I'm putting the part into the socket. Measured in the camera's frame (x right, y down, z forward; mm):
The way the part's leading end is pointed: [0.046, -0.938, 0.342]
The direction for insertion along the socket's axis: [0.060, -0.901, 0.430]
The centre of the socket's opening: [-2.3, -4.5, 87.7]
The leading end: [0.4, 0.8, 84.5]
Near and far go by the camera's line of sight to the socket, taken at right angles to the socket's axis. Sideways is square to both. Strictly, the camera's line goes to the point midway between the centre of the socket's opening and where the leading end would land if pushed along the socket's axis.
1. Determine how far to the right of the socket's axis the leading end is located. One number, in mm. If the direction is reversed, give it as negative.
+3

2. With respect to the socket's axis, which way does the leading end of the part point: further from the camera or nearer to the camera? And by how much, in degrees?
5° nearer

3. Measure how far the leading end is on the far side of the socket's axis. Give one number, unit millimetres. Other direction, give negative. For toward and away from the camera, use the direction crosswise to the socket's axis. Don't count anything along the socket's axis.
-1

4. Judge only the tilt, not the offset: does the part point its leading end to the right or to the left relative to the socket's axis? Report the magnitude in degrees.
1° left
